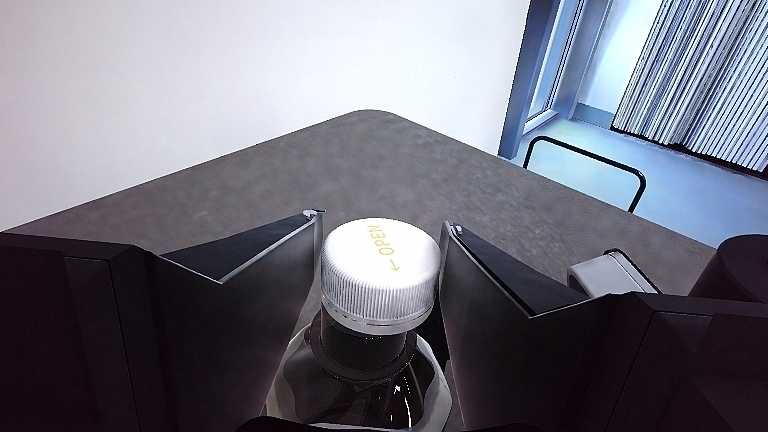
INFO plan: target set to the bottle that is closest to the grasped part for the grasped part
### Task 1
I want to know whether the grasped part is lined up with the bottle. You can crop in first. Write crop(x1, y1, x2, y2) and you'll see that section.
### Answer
crop(290, 190, 470, 370)
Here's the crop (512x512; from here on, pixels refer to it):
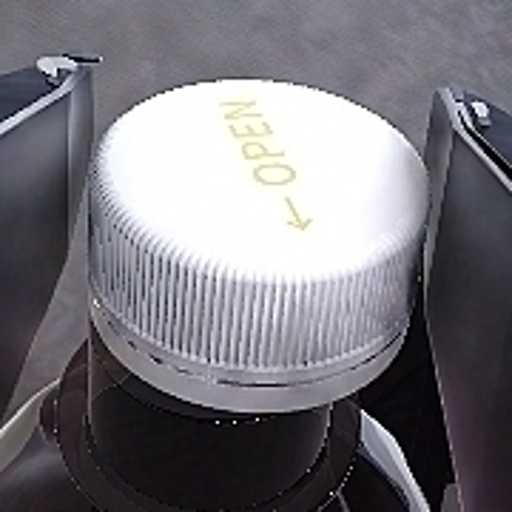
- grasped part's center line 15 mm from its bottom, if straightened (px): (263, 174)
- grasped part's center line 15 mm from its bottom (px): (263, 163)
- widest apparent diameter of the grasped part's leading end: 321 px
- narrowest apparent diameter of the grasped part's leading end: 213 px
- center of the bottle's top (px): (218, 316)
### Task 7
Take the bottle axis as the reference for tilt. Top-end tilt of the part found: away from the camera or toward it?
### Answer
The top end is tilted 6° away from the camera.
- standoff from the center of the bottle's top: 4 mm
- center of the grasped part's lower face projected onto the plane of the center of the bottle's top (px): (247, 321)
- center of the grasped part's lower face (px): (249, 295)
